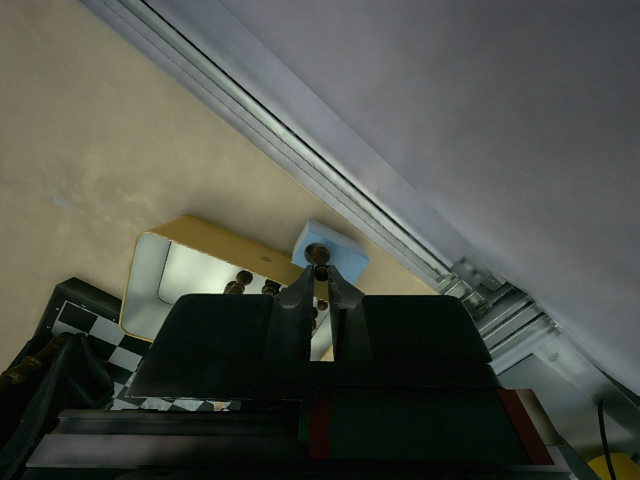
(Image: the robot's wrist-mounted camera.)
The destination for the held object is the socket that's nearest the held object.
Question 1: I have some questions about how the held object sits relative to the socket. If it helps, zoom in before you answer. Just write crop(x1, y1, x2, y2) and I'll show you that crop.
crop(270, 200, 370, 300)
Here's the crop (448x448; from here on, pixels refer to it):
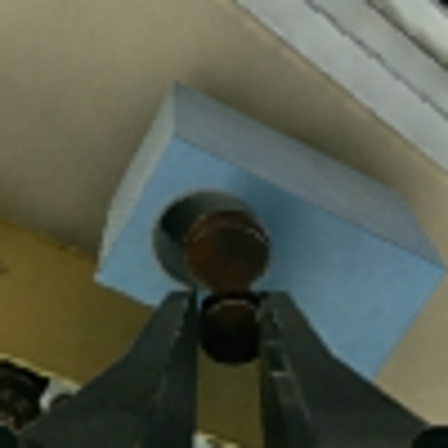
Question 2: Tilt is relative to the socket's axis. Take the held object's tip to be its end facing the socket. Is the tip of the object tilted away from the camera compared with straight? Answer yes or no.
no
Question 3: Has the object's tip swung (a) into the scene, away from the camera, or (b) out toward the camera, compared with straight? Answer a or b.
b
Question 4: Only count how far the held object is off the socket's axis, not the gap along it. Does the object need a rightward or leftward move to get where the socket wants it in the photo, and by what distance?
Leftward, 4 mm
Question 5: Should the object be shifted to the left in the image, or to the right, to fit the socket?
It should be shifted to the left.
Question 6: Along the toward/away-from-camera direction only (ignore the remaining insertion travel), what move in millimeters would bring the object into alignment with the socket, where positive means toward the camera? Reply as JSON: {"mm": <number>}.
{"mm": -2}
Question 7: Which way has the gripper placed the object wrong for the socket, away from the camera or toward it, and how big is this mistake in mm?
Toward the camera, 2 mm.
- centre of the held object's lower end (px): (226, 237)
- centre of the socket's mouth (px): (205, 241)
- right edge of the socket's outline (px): (258, 237)
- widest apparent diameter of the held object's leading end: 83 px
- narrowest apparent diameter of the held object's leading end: 60 px
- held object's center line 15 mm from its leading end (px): (231, 296)
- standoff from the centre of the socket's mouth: 3 mm
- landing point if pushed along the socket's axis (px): (226, 230)
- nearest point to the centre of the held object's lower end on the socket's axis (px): (206, 249)
